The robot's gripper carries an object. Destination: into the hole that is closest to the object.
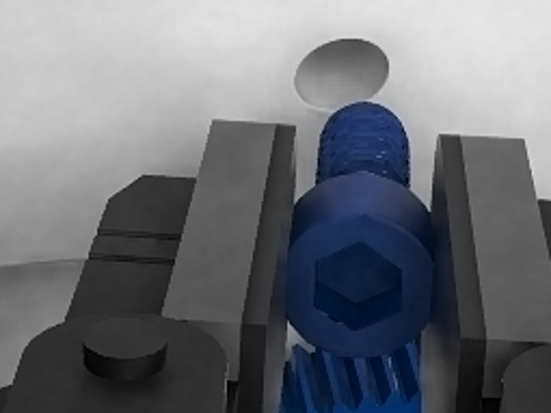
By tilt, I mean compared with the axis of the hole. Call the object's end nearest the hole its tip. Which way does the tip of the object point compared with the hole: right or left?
Right

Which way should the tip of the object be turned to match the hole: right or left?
Left

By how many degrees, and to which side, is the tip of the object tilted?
8° to the right

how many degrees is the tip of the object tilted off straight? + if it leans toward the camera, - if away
-23°
